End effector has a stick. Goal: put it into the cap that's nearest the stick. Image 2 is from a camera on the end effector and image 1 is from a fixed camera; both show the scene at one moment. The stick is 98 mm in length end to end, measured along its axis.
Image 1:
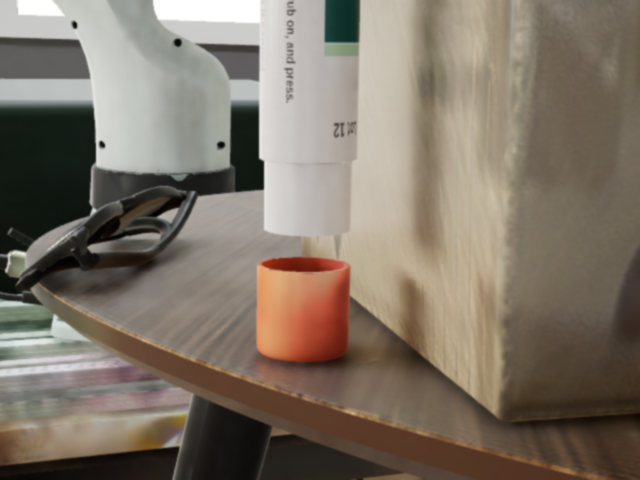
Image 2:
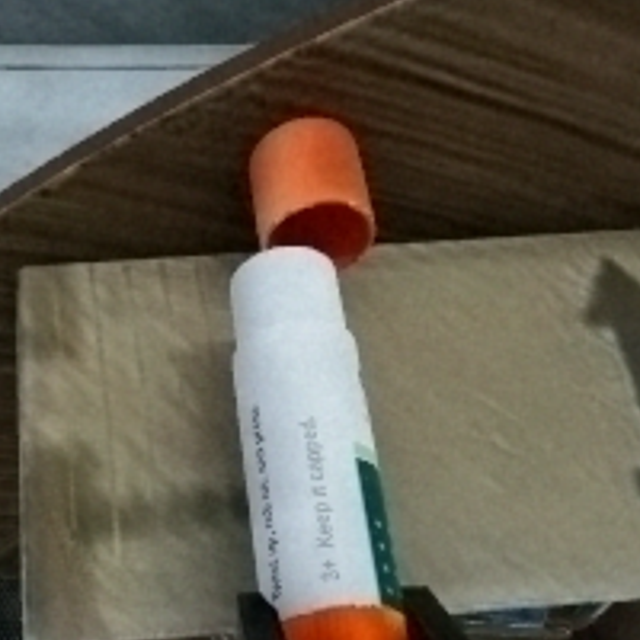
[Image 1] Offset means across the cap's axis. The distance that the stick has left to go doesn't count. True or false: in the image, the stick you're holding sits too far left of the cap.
False
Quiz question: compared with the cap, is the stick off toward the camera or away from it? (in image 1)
Toward it
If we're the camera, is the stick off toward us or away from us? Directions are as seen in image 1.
toward us
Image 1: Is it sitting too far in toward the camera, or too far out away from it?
Too far in toward the camera
